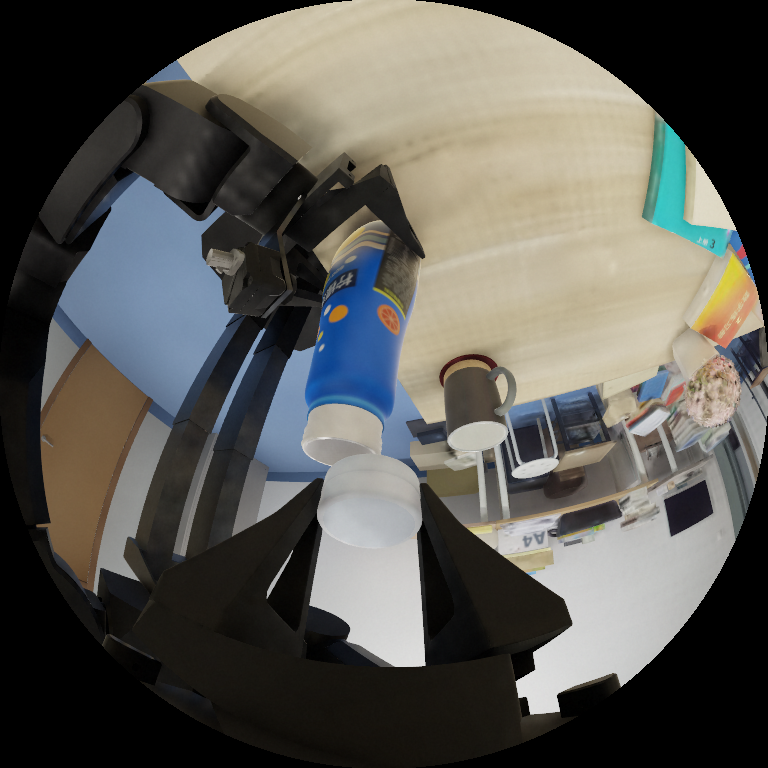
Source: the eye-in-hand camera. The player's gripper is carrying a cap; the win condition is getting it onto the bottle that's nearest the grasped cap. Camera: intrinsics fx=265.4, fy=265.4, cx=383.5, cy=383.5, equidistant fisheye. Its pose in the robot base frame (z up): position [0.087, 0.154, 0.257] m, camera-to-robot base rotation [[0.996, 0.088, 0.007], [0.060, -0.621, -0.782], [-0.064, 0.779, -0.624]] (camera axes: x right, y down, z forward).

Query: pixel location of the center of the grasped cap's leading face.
(371, 487)

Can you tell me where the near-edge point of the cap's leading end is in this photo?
(378, 453)

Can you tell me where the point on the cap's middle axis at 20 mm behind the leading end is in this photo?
(368, 525)

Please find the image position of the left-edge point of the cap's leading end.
(324, 480)

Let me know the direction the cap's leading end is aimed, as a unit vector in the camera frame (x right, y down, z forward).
[0.02, -0.44, 0.90]

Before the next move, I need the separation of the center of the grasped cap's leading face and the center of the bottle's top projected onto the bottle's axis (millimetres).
11.6 mm

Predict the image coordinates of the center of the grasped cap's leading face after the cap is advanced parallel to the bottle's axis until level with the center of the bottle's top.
(373, 463)

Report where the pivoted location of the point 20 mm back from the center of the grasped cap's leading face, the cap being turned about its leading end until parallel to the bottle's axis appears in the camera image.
(367, 532)

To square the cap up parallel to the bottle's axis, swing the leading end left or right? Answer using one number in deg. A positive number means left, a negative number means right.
+1

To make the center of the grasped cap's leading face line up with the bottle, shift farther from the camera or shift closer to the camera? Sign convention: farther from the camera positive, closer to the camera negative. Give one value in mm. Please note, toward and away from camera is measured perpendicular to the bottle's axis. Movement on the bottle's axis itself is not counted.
-5.0

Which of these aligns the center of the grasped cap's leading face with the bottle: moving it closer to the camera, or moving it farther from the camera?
Closer

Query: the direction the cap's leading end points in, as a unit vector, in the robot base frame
[-0.01, -0.43, -0.90]

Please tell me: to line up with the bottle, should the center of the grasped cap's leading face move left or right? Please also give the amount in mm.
Left, 15.2 mm

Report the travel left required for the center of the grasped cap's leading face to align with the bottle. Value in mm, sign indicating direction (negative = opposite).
+15.2

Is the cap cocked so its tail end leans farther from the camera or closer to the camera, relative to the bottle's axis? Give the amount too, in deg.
Closer, 25°

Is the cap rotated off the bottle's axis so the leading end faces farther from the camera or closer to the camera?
Farther

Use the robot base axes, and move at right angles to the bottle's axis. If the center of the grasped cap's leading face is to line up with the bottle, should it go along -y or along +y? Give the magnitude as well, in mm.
+y, 6.1 mm

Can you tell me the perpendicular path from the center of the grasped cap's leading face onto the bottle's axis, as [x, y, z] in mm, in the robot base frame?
[-14.8, 6.1, 0.0]
